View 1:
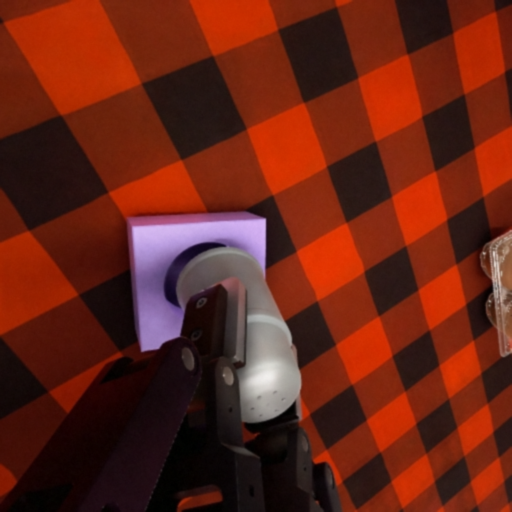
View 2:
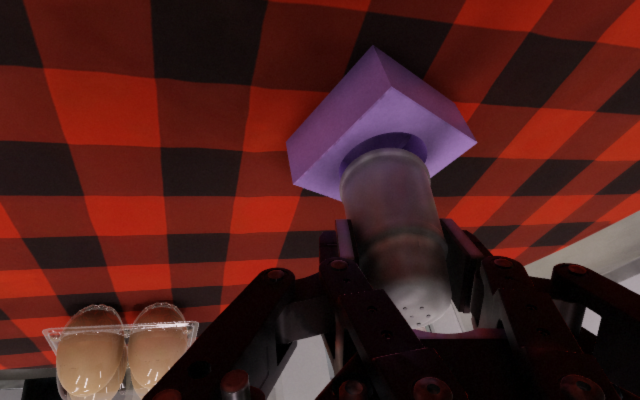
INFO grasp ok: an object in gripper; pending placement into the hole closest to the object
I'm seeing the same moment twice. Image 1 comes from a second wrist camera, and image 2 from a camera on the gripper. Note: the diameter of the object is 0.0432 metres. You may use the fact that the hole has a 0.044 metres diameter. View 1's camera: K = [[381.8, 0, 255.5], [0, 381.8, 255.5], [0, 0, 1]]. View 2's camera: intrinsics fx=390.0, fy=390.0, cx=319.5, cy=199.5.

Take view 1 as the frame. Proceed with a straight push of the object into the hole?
No. Tilt the object's tail end 5 deg to the right and 16 deg toward the top of the picture, pivoting on its leading end. Move the object 4.3 mm to the left and 1.8 mm toward the bottom of the picture. Then slide it straight in.
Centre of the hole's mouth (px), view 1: (207, 284)
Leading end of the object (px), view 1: (220, 284)
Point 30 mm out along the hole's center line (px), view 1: (226, 304)
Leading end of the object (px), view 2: (383, 184)
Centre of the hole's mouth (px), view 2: (382, 165)
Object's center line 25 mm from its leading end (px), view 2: (391, 220)
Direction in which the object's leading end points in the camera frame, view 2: [-0.01, -0.64, 0.76]
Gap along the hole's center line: 8.0 mm
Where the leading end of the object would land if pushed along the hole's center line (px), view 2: (379, 172)
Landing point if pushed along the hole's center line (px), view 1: (215, 279)

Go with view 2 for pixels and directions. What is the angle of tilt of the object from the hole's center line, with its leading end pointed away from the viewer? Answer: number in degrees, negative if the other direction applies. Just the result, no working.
16
